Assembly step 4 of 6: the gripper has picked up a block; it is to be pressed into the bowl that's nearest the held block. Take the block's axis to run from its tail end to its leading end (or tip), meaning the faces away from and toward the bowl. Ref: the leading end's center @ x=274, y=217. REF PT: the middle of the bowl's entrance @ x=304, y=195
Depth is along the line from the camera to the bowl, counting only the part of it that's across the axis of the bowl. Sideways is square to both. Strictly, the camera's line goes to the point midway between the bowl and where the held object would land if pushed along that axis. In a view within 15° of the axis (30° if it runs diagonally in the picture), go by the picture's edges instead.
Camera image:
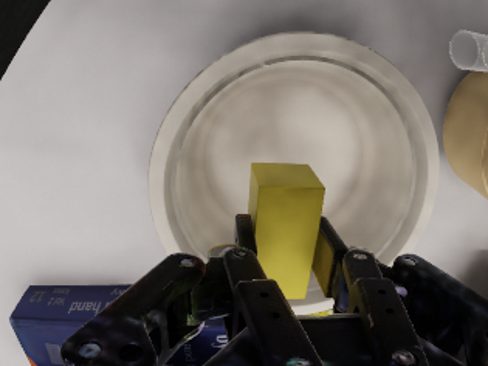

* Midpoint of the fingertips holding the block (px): x=279, y=235
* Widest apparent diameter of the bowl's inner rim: 269 px
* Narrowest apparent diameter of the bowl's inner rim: 246 px
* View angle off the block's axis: 29 deg
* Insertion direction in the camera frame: [0.03, -0.44, 0.90]
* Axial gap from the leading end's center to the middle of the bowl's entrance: 0.7 mm
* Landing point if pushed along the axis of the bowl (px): x=274, y=216
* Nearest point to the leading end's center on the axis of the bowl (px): x=304, y=196

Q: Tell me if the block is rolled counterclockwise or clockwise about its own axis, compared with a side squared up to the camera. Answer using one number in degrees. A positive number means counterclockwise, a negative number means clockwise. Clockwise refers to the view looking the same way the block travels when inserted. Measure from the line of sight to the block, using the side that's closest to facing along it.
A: -22

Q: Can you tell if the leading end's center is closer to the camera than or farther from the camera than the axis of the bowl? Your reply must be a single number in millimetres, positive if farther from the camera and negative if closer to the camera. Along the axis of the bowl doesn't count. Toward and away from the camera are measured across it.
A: 4.5

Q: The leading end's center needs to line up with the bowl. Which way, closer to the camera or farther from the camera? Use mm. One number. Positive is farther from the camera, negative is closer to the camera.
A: -4.5
